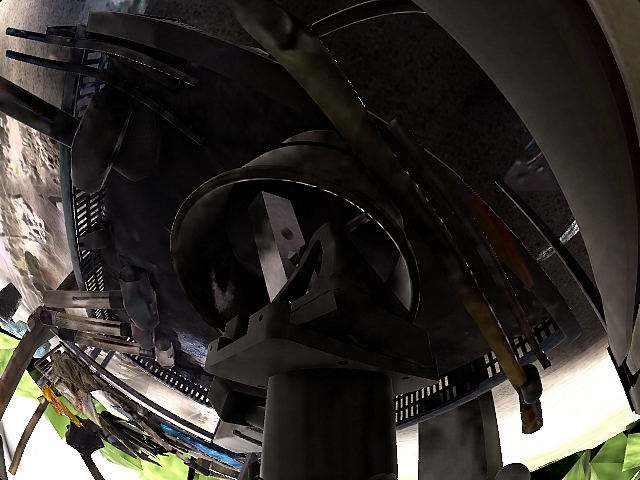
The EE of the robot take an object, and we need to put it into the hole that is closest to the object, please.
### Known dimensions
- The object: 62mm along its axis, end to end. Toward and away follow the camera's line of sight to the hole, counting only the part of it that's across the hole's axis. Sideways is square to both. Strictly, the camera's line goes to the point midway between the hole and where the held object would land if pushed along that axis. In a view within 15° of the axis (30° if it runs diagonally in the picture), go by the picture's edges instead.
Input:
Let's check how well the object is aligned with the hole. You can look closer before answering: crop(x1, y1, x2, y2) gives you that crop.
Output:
crop(240, 190, 340, 290)
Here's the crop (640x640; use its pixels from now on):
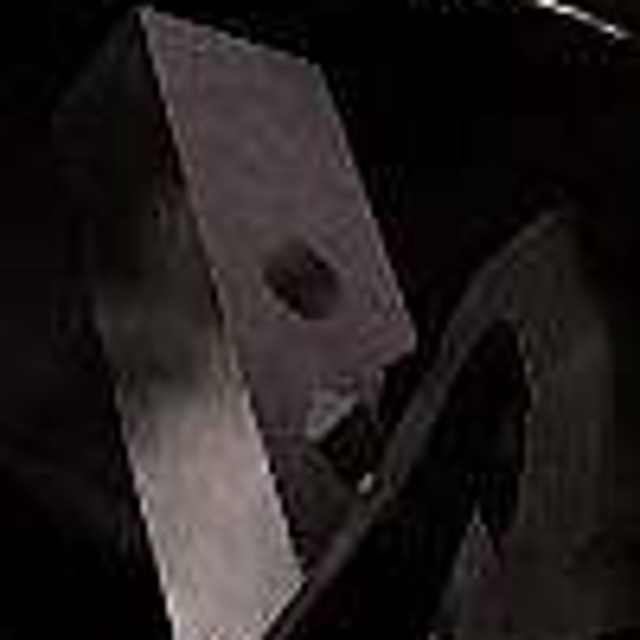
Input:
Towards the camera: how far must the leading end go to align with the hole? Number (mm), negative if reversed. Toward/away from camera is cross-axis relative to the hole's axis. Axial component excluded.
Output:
6.3
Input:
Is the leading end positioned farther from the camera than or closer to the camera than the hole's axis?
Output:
farther
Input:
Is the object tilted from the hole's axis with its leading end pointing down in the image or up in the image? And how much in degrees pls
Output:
up, 7 deg
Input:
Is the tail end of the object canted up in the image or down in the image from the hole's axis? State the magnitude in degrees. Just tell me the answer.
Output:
down, 7 deg
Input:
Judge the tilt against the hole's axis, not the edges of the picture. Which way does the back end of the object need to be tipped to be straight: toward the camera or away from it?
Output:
The back end needs to be tipped away from the camera.
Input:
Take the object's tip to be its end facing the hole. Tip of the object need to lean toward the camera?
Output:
Yes
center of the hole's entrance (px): [354, 441]
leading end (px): [415, 410]
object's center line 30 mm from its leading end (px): [589, 303]
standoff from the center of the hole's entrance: 4.7 mm
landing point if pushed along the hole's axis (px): [390, 432]
